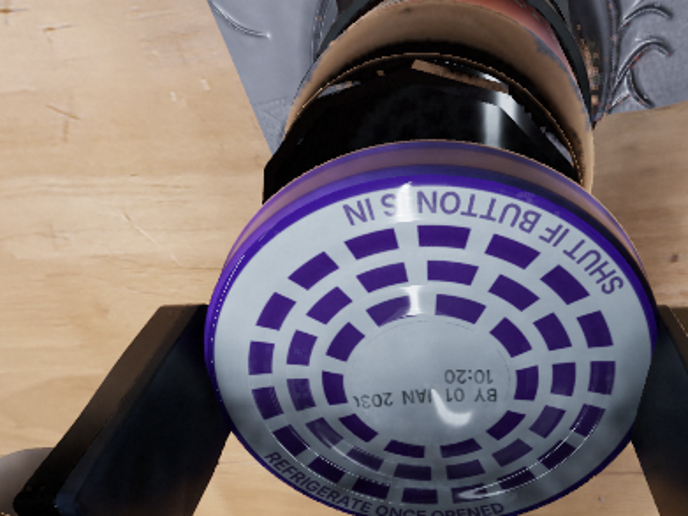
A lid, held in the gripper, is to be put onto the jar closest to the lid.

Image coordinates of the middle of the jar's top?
[417, 249]
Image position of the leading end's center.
[429, 357]
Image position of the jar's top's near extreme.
[451, 71]
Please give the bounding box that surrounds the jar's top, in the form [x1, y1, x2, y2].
[260, 68, 586, 375]
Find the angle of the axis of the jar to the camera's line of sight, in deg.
28.0 deg
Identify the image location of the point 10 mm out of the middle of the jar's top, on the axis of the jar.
[409, 276]
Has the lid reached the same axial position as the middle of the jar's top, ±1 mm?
no
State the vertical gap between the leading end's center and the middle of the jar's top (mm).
23.8 mm
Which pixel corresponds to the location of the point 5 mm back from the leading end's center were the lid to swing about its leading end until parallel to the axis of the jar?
[426, 378]
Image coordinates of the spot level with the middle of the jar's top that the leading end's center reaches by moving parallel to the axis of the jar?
[442, 281]
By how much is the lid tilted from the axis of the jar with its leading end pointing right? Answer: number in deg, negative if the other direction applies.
-4.9
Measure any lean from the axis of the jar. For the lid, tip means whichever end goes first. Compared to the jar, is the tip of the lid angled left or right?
Left.
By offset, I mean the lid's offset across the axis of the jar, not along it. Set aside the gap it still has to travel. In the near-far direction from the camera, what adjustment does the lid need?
Move it nearer the camera.
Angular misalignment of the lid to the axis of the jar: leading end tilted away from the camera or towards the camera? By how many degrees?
away, 1.7 deg
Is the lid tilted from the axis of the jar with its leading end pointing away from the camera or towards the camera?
away
